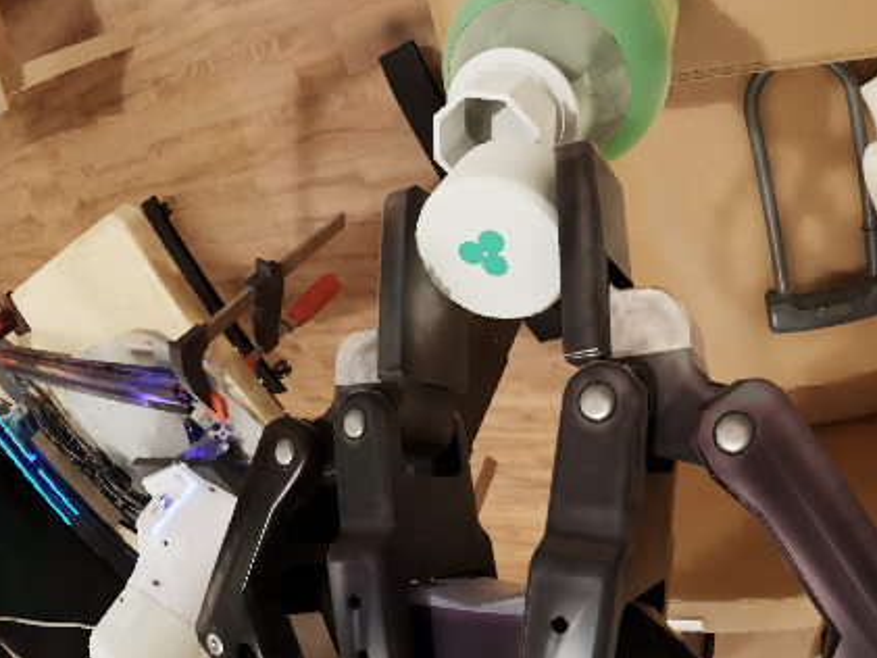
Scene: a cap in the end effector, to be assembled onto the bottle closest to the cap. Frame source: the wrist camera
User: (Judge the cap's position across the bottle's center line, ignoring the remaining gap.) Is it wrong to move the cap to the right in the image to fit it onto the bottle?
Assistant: Yes

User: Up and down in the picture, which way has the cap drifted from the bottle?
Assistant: Down

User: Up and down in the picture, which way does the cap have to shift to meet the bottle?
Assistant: Up

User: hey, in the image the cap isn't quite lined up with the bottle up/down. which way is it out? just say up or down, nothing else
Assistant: down
